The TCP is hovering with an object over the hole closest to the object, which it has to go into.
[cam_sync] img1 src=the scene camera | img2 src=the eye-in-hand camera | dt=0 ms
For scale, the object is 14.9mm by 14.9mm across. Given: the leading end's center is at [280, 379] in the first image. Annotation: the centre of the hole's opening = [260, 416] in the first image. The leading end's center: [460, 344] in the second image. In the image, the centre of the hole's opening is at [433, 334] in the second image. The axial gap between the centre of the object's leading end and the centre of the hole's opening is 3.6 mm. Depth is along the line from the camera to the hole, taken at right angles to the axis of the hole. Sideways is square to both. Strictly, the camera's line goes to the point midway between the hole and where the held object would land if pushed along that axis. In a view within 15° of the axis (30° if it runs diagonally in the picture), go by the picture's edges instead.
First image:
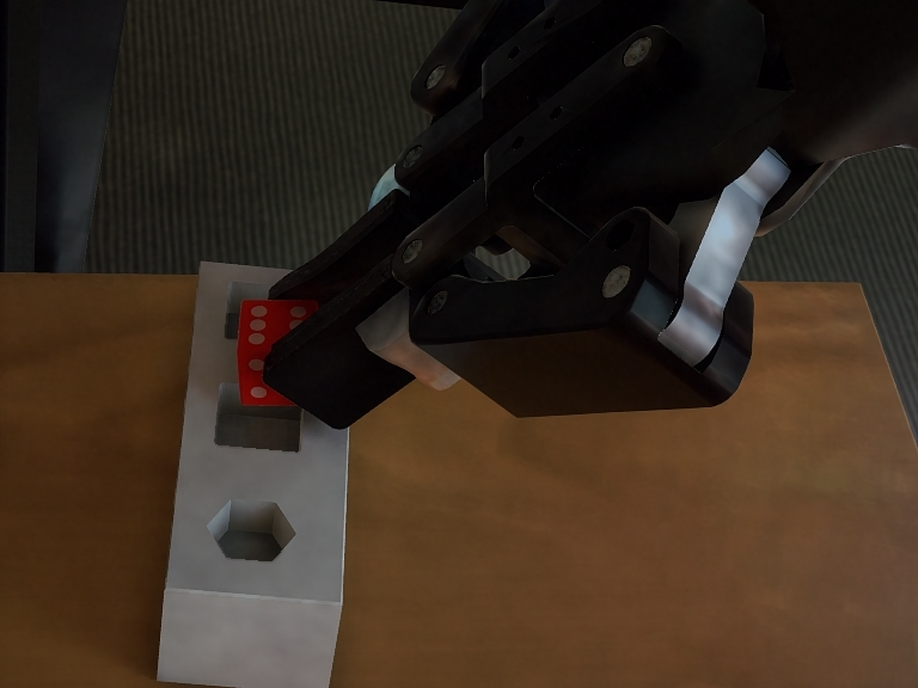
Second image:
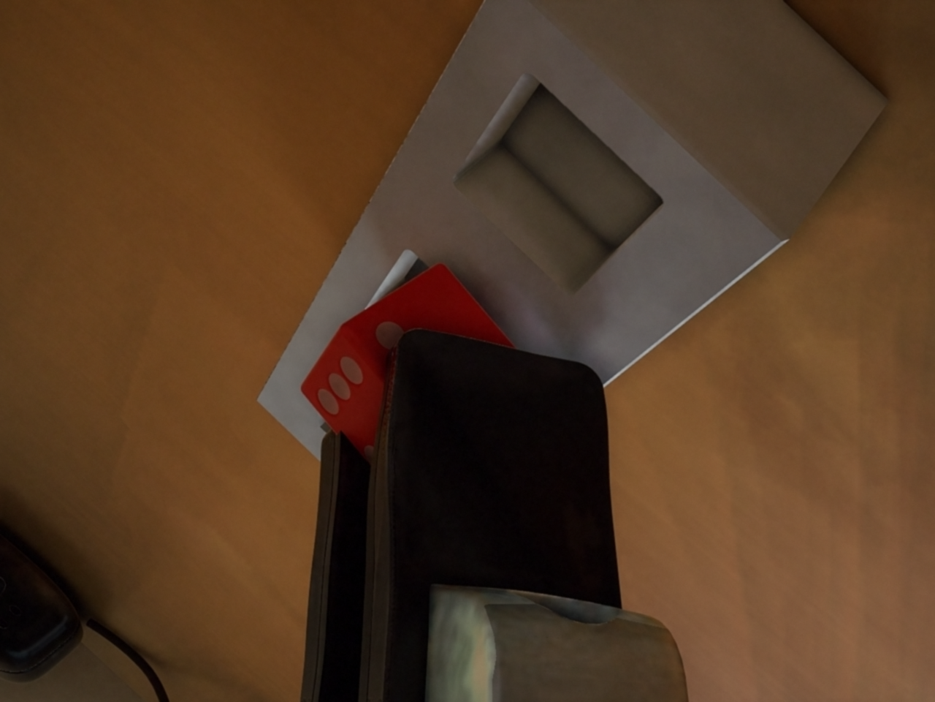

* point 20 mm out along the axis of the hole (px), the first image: [268, 344]
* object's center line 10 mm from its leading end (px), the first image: [278, 343]
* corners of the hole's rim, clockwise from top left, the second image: [406, 246], [517, 351], [456, 411], [358, 318]
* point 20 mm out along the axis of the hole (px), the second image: [321, 441]
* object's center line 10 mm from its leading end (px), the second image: [397, 390]
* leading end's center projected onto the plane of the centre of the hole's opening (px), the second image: [478, 326]
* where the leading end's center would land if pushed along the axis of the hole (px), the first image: [279, 392]
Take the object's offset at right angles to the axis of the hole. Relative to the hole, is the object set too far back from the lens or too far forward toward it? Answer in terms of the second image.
Too far forward toward the lens, 7.1 mm.
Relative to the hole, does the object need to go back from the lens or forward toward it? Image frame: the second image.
Back from the lens, 7.1 mm.
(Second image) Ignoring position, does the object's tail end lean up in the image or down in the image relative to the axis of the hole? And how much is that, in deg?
7.2 degrees up
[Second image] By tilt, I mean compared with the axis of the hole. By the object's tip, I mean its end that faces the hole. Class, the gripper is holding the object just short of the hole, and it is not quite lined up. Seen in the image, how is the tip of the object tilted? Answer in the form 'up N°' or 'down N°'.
down 7.2°
